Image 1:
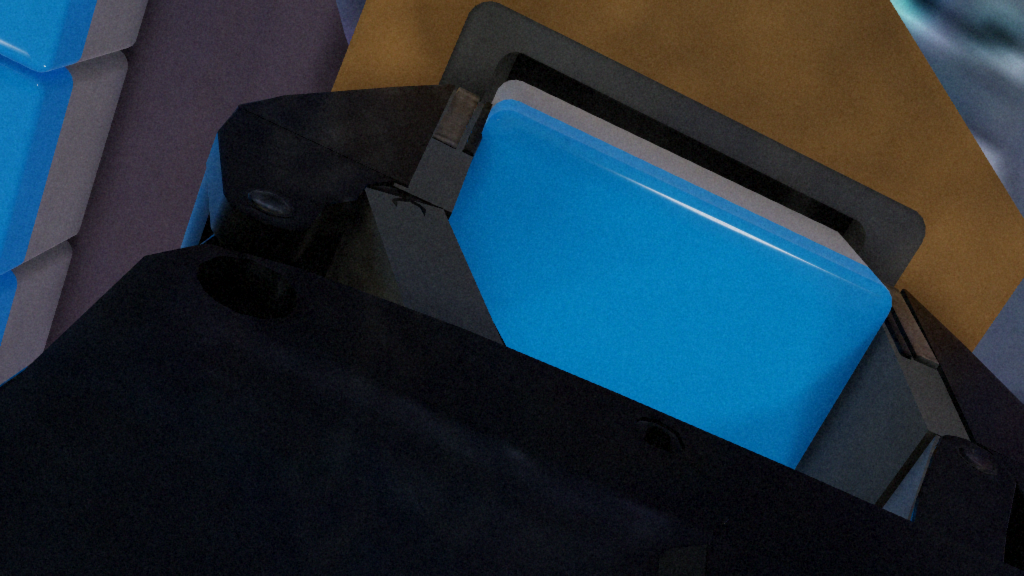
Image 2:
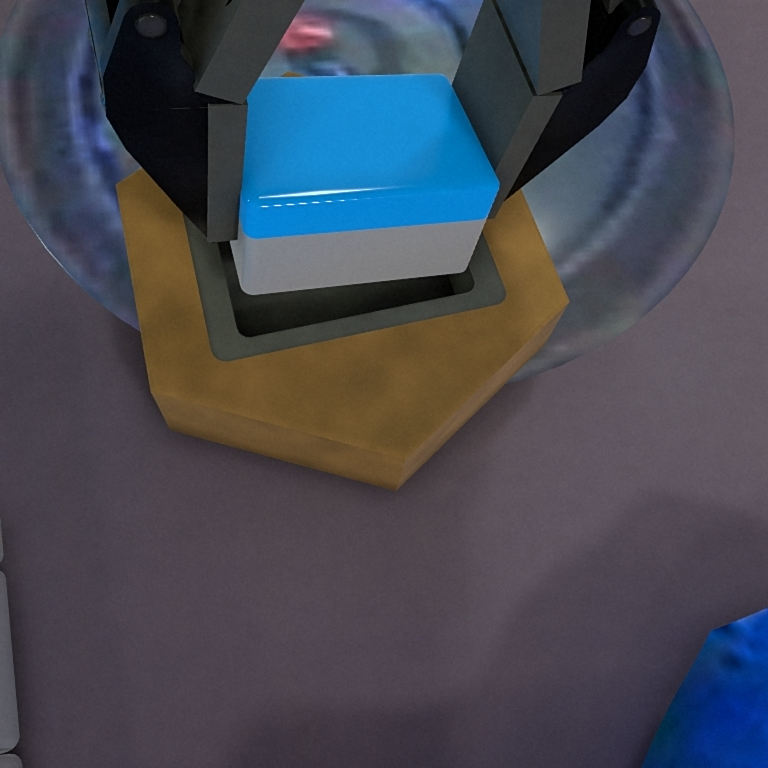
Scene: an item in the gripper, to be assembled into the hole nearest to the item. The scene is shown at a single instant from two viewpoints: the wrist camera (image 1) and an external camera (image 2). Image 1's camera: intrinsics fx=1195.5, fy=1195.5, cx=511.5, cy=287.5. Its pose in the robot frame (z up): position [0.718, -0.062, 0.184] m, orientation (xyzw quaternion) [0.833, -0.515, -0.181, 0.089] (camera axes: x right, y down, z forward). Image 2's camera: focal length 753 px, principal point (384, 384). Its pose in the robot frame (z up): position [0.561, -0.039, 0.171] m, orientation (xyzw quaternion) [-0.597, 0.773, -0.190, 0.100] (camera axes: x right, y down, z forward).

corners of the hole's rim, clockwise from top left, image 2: (206, 192), (426, 155), (477, 290), (239, 339)
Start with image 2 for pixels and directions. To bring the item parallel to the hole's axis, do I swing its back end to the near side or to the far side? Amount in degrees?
8° to the near side
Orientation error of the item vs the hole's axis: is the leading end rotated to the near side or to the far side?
near side
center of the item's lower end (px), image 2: (340, 225)
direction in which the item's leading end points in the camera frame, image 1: [0.04, -0.30, 0.95]
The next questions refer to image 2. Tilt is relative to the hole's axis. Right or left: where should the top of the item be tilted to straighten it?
left
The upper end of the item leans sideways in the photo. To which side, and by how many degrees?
Right, 6°
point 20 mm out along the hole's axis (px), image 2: (341, 185)
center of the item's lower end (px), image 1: (618, 273)
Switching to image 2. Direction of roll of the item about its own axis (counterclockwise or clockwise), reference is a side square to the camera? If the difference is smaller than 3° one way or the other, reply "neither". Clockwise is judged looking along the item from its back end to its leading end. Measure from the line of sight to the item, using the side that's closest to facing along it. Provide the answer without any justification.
counterclockwise
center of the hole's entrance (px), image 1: (622, 261)
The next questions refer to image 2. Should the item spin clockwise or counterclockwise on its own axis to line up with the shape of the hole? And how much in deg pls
0°
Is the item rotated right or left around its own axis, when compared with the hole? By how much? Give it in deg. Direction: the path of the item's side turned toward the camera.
0°
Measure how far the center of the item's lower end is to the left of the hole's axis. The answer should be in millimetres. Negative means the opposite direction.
0
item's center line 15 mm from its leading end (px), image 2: (349, 175)
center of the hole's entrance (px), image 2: (339, 240)
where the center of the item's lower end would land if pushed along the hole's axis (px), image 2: (339, 239)
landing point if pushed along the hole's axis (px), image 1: (623, 260)
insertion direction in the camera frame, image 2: [-0.07, 0.41, 0.91]
